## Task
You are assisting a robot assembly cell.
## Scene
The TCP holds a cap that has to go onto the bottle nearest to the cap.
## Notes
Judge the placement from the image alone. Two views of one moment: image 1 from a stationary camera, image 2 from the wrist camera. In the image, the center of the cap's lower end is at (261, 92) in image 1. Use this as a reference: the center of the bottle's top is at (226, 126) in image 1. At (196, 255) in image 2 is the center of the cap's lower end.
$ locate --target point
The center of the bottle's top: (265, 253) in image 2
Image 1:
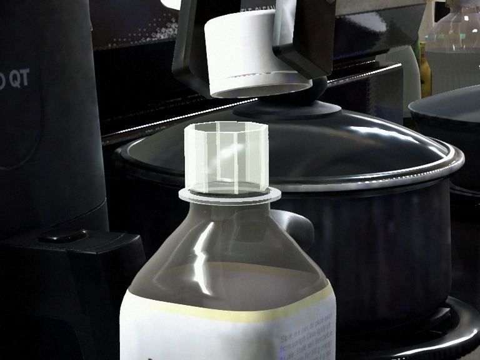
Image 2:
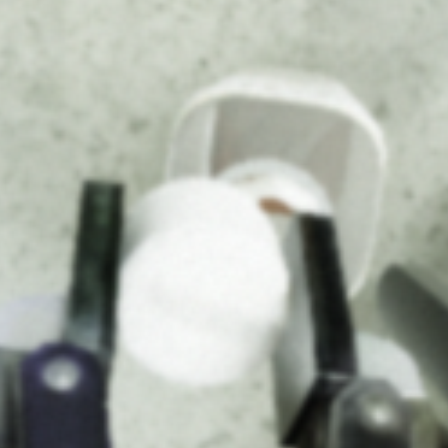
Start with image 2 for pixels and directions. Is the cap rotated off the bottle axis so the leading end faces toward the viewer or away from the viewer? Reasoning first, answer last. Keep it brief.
If it were straight, the cap would be seen about 17° from end-on
It's seen about 23° from end-on
Its rear end leans 23 - 17 = 6° away from the viewer, so its leading end points toward the viewer
Answer: toward
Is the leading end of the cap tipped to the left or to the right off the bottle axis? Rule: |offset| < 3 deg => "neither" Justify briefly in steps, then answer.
Leading end at (196, 255)
20 mm back along its center line: (202, 302)
If it were straight, that would be at (182, 287)
The difference has a component of 23.1 px to the right
At about 5.97 px/mm, that's 23.1 / 5.97 = 3.9 mm
Its rear end leans asin(3.9 / 20) = 11° that way, so its leading end points to the left
Answer: left
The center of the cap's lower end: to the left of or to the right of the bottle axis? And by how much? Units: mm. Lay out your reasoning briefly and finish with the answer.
Leading end at (196, 255), bottle at (265, 253)
Gap along the axis ≈ 11.2 mm
Pushed straight on, it lands at (202, 241)
Its miss has a component of 64.4 px to the left
Scale that way ≈ 4.92 px/mm
Offset = 64.4 / 4.92 = 13.1 mm
Answer: left, 13.1 mm
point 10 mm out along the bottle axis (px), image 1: (225, 94)
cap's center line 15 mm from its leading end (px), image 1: (256, 42)
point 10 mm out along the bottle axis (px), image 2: (264, 266)
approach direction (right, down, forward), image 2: [0.14, -0.29, 0.95]
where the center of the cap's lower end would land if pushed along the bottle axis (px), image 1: (262, 128)
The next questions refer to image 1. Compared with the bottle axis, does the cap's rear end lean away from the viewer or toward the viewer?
away
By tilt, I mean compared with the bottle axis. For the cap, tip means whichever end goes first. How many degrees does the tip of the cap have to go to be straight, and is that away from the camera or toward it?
11°, away from the camera
